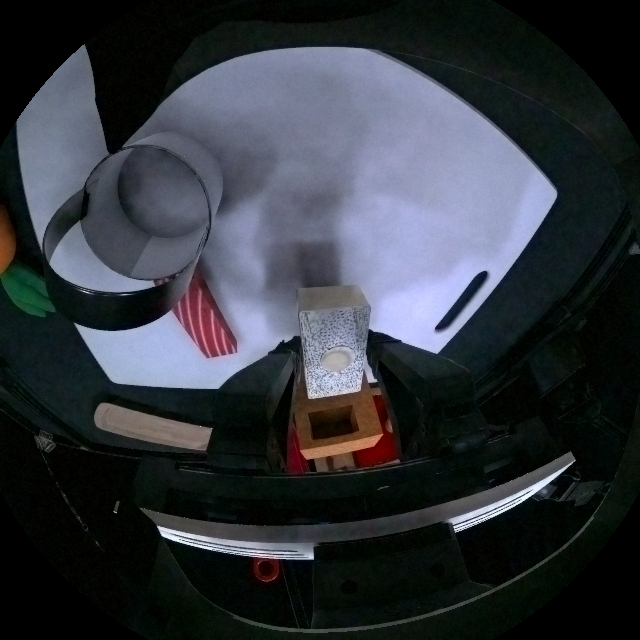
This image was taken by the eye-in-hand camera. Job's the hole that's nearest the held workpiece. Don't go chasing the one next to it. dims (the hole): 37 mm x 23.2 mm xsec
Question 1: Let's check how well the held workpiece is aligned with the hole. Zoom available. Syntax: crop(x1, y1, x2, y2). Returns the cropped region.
crop(230, 230, 460, 460)
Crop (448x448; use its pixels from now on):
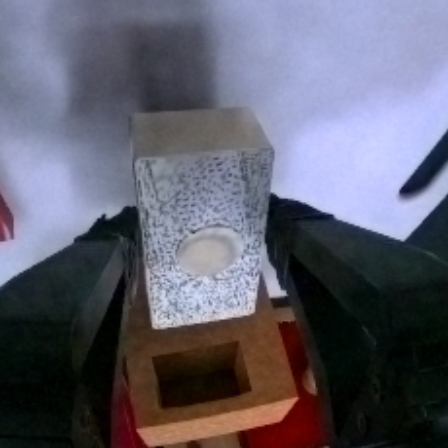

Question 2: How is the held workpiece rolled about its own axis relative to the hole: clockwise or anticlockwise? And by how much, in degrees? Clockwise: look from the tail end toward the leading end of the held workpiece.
Clockwise, 1°

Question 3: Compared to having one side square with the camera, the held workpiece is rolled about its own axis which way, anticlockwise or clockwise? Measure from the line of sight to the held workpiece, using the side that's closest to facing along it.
Anticlockwise

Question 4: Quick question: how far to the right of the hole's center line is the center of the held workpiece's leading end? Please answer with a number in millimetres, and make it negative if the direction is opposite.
-0.4

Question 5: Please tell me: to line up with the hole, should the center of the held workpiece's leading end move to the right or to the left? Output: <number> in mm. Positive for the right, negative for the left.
0.4

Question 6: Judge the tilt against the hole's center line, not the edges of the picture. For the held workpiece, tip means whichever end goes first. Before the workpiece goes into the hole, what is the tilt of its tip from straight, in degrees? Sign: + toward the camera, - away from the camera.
+12°

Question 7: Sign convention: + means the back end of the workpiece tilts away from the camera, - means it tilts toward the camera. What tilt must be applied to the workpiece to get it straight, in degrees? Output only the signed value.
-12

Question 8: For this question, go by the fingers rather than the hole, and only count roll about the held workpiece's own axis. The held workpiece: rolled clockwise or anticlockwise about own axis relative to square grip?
Anticlockwise

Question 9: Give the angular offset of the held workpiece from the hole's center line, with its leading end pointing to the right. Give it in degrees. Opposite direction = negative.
-1

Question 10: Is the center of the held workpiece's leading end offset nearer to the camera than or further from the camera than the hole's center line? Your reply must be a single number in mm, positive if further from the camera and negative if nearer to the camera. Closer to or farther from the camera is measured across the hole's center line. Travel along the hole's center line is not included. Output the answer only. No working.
19.9

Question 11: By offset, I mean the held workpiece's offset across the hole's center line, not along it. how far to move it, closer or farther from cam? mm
closer, 19.9 mm

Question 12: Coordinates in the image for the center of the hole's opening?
[200, 375]

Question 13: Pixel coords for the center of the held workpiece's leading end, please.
[198, 298]

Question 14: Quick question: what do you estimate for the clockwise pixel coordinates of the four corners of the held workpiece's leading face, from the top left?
[145, 283], [239, 269], [254, 314], [152, 330]

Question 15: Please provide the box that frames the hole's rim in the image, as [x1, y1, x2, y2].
[150, 340, 252, 410]

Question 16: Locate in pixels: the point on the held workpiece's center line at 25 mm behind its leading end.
[198, 252]

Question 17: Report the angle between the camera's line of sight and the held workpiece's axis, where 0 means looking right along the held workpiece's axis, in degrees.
37°

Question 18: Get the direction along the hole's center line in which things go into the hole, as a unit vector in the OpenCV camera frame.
[0.05, 0.64, 0.77]

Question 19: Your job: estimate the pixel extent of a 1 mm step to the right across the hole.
2.5

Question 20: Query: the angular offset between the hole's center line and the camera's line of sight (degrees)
16°

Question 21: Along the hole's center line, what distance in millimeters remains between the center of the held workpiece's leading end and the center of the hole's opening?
Unclear from this far: probably 15 to 36 mm. A closer look would help.

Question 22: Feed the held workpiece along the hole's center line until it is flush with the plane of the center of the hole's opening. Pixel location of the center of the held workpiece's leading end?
[199, 330]

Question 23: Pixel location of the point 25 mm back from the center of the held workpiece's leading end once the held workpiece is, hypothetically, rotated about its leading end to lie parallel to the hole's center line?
[197, 265]

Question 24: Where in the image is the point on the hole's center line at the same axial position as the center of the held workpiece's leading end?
[200, 350]
